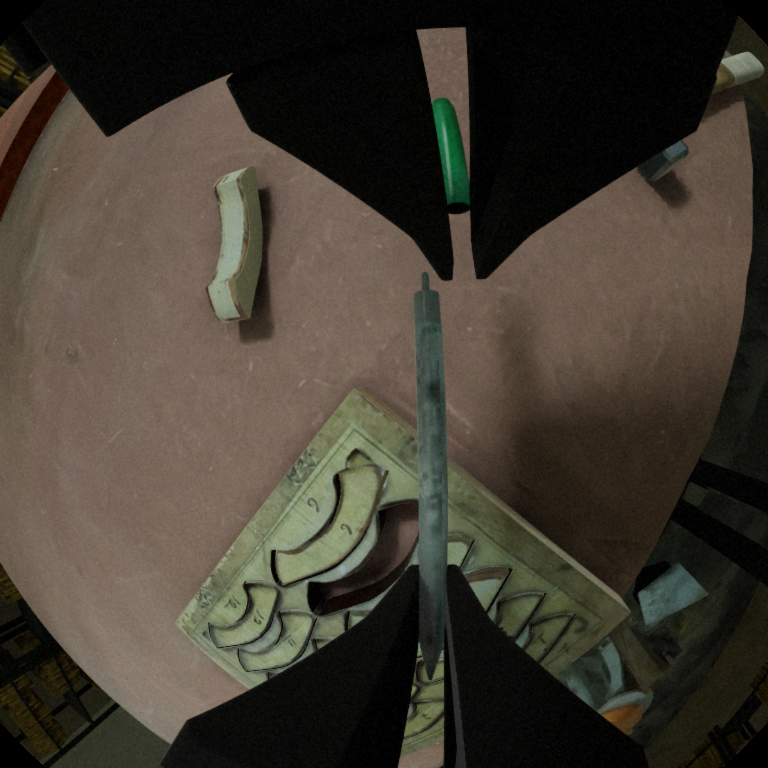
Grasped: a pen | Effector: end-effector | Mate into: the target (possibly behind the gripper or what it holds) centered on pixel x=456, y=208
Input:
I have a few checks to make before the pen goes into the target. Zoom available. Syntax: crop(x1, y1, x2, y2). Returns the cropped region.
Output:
crop(270, 150, 490, 370)
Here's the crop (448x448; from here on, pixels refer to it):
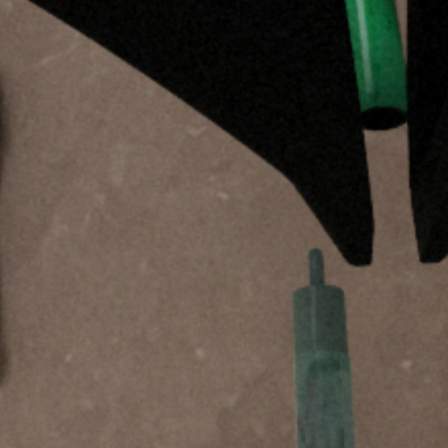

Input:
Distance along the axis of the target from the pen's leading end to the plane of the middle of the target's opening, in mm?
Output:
21 mm

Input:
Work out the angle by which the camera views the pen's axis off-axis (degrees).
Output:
62.7 degrees

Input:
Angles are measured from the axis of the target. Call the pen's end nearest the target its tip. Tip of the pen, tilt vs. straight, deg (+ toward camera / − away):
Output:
-10.6°

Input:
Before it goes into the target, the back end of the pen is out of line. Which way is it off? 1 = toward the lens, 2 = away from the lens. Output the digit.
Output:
1

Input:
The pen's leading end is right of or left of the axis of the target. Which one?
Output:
Left

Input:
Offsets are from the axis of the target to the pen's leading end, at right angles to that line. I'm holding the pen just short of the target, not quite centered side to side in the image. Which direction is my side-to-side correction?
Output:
Rightward.

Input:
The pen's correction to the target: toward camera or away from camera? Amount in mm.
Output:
Away from camera, 3 mm.

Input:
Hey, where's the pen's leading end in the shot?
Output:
[315, 248]

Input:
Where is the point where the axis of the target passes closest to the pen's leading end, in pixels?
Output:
[393, 249]

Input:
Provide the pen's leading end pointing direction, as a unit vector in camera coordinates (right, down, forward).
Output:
[-0.02, -0.99, 0.16]

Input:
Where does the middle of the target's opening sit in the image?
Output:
[380, 118]

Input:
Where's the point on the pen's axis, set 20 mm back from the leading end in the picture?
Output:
[322, 385]

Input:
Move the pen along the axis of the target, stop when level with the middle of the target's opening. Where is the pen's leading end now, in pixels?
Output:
[304, 116]
